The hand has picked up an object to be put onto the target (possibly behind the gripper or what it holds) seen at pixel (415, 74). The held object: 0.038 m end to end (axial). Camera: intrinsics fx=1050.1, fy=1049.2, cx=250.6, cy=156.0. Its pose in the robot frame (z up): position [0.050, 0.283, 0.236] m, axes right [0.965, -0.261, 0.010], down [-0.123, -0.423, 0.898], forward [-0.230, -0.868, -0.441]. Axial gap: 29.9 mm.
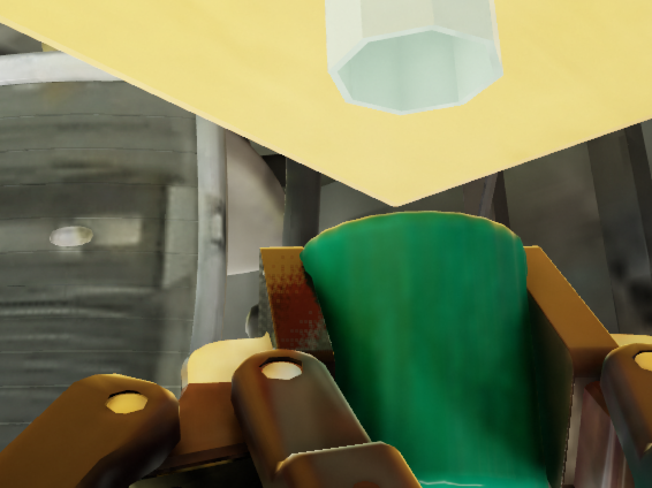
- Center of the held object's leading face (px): (409, 249)
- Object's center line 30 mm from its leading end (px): (423, 446)
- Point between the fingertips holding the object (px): (394, 301)
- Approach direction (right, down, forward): [-0.01, -0.90, 0.44]
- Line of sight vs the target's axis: 60°
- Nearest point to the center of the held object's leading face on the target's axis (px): (431, 242)
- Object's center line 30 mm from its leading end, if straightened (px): (425, 445)
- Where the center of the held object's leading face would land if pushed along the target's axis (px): (396, 82)
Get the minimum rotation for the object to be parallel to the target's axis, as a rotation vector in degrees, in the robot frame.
[-1, 1, 0]
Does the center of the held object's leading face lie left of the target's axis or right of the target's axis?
Left
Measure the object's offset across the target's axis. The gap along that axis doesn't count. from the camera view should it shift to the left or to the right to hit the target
to the right
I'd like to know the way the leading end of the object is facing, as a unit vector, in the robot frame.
[0.01, 0.01, -1.00]
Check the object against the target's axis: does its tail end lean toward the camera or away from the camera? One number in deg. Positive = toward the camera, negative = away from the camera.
-1
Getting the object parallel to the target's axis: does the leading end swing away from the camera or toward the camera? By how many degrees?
Away, 1°
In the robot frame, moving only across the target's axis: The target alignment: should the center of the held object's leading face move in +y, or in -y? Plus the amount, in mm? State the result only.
+y, 2 mm
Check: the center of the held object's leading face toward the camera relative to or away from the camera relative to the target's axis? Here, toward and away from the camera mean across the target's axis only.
Away
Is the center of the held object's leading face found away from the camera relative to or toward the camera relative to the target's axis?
Away
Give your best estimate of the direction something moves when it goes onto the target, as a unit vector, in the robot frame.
[0.00, 0.00, -1.00]
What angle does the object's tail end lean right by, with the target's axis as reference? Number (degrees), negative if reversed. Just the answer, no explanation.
-1
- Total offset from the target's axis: 4 mm
